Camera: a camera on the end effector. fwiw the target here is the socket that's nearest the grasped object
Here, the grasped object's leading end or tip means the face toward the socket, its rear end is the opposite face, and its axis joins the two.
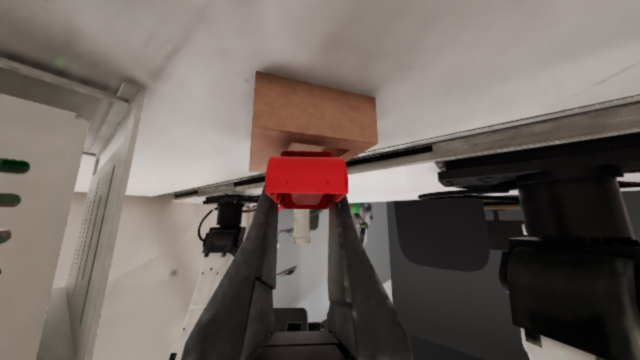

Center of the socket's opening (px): (306, 161)
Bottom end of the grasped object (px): (307, 159)
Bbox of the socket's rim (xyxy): [275, 142, 350, 172]
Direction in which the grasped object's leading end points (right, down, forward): [-0.01, -0.97, 0.23]
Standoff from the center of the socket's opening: 7 mm
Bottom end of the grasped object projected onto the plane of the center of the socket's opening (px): (307, 147)
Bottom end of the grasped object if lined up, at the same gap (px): (306, 171)
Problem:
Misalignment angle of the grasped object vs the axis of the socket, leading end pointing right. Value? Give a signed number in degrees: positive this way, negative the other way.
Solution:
0
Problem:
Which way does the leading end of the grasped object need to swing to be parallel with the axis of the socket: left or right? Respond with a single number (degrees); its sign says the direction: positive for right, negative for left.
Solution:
0
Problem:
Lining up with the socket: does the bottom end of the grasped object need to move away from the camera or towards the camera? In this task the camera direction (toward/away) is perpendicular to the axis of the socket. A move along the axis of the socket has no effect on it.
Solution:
Away
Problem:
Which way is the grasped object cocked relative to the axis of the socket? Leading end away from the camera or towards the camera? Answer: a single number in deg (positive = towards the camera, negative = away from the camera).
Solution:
-3
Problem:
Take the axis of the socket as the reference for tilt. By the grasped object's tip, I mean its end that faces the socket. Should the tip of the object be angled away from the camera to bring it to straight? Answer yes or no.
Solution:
no
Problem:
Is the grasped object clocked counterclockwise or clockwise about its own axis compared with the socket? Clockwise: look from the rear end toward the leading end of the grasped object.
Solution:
Counterclockwise
